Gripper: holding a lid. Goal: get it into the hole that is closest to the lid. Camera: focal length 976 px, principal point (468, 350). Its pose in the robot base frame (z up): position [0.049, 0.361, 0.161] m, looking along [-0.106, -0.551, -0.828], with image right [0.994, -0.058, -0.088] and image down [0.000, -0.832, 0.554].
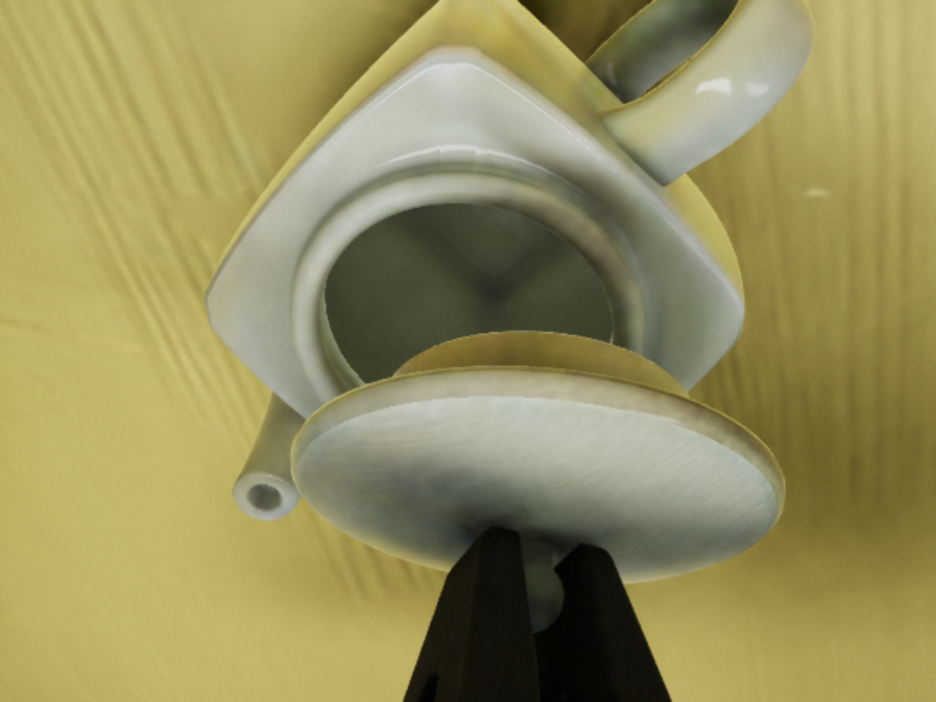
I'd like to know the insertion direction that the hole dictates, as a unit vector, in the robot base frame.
[0.00, 0.00, -1.00]

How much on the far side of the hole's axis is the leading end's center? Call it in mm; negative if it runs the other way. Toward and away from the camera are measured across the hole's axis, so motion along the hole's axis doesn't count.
-1.4

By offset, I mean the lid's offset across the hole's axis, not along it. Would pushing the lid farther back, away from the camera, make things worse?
No

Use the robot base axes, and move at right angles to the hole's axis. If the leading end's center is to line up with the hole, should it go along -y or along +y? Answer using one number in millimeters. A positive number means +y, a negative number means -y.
0.0

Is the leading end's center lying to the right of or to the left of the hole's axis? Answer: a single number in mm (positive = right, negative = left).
10.4

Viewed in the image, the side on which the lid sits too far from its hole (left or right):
Right

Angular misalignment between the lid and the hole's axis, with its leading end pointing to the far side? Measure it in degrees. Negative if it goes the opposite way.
-25

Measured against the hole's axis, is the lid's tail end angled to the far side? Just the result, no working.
Yes

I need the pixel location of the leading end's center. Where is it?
(537, 409)

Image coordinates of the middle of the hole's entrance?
(462, 342)

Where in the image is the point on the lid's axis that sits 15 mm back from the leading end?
(529, 527)

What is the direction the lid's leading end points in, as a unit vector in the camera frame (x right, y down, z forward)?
[0.10, -0.85, 0.51]

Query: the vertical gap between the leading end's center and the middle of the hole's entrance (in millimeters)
14.8

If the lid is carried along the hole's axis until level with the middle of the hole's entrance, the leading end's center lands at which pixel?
(540, 342)

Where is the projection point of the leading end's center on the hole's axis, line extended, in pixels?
(451, 409)

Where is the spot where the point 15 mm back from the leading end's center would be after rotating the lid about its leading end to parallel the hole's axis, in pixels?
(533, 493)

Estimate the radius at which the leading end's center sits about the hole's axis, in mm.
10.5
